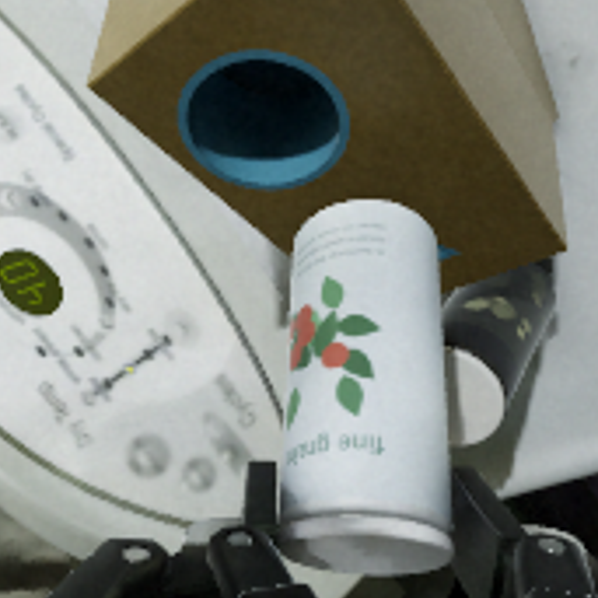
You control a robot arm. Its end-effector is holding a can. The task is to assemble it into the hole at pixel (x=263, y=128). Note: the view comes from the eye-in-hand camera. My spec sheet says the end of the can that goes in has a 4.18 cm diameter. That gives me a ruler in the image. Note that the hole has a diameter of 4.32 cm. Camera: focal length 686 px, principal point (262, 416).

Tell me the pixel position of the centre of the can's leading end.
(364, 246)

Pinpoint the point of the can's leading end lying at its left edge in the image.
(294, 242)

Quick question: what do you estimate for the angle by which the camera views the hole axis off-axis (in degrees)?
43 degrees

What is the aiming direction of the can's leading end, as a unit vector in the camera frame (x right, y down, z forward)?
[0.08, -0.91, 0.41]

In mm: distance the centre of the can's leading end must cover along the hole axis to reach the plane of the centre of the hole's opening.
23 mm

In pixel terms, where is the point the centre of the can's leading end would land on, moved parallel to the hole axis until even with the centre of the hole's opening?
(366, 184)

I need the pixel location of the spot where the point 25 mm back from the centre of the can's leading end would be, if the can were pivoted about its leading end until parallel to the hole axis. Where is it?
(362, 318)

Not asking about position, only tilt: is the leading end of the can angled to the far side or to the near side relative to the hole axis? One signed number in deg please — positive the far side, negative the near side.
0

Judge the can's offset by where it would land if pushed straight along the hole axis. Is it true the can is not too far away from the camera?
No

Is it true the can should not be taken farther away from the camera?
Yes

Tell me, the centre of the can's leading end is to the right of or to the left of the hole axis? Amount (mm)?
right, 31 mm

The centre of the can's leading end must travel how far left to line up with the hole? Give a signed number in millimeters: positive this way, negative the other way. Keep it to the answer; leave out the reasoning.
31

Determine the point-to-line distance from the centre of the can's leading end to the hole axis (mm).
37 mm
